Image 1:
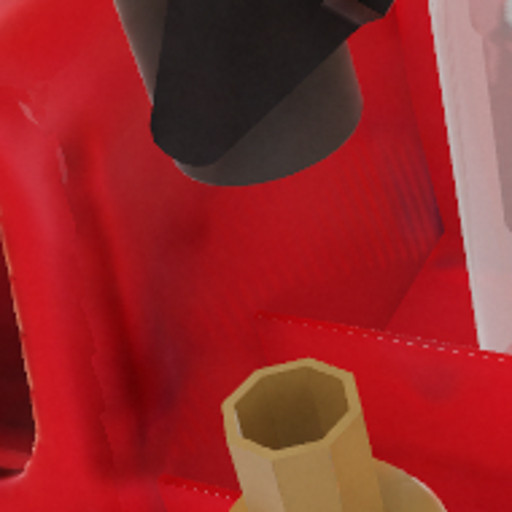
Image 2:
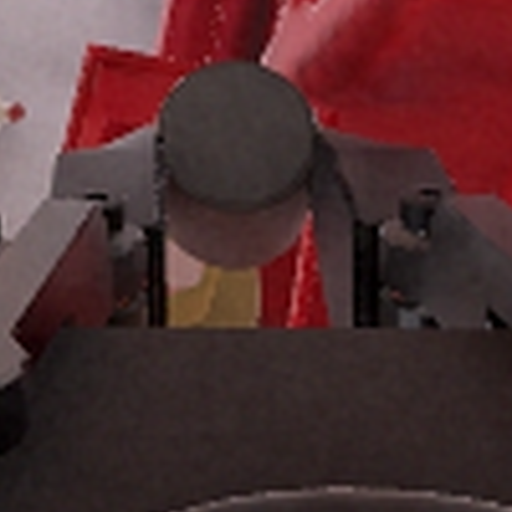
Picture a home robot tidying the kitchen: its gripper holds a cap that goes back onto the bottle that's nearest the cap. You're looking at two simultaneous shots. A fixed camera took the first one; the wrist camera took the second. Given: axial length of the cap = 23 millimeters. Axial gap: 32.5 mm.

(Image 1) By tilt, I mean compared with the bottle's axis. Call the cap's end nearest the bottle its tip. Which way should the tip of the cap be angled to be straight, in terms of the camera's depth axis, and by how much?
Away from the camera, 2°
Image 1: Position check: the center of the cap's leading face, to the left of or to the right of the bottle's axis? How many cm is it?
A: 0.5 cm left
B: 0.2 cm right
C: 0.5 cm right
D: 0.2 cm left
C
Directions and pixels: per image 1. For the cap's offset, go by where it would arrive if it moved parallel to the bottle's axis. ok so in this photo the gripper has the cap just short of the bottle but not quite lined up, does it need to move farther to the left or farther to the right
farther to the left
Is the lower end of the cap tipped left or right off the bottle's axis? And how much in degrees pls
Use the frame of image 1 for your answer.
Right, 4°
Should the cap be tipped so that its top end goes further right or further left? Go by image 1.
right
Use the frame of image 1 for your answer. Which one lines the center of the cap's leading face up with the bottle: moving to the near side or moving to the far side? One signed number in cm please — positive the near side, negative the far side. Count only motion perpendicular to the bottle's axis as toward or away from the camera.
0.9
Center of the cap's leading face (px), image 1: [268, 133]
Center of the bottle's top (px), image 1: [291, 407]
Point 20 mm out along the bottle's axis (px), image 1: [257, 277]
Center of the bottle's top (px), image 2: [165, 251]
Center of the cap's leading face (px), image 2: [232, 197]
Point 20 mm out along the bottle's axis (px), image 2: [164, 215]
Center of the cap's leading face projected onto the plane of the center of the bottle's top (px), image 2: [226, 258]
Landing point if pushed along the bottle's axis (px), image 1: [320, 352]
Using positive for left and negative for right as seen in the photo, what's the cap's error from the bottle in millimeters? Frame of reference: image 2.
-10 mm
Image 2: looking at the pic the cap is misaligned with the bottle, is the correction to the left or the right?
to the left
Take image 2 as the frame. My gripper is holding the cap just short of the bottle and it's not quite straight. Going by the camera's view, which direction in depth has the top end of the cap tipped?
Away from the camera
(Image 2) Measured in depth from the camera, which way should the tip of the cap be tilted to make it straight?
Away from the camera
